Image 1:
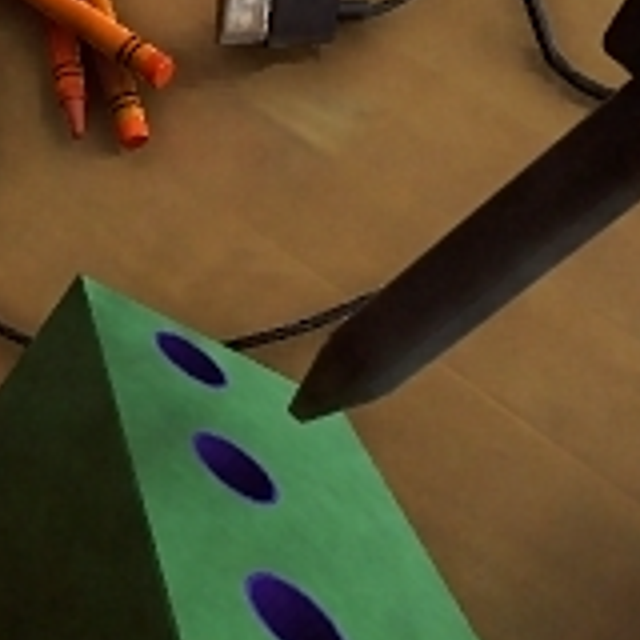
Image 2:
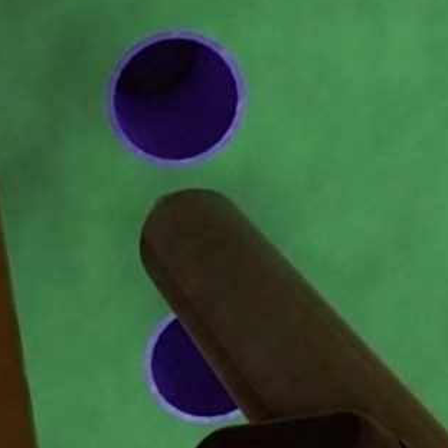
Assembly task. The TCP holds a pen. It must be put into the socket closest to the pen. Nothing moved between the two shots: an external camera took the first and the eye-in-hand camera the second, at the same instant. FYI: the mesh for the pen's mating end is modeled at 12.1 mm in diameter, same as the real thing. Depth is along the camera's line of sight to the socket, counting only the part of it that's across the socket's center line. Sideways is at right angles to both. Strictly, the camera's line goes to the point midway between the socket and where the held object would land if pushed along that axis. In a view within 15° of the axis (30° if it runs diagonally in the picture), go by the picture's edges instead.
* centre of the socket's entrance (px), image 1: [235, 467]
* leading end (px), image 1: [293, 417]
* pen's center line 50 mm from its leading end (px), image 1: [602, 167]
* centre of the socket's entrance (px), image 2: [176, 99]
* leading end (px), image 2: [165, 206]
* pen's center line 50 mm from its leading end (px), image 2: [311, 388]
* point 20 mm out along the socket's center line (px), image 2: [197, 138]
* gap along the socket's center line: 15.9 mm
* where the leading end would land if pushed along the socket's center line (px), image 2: [151, 171]
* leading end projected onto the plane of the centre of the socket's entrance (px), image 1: [227, 489]
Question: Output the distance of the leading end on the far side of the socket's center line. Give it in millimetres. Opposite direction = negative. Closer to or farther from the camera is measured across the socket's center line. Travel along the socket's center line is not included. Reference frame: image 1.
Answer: -9.3
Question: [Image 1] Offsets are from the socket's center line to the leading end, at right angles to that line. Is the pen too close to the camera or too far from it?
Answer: Too close
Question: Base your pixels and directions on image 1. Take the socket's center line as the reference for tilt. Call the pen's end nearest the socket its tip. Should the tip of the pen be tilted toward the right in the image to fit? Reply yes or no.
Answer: yes
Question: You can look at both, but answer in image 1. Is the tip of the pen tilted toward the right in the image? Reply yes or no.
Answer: no
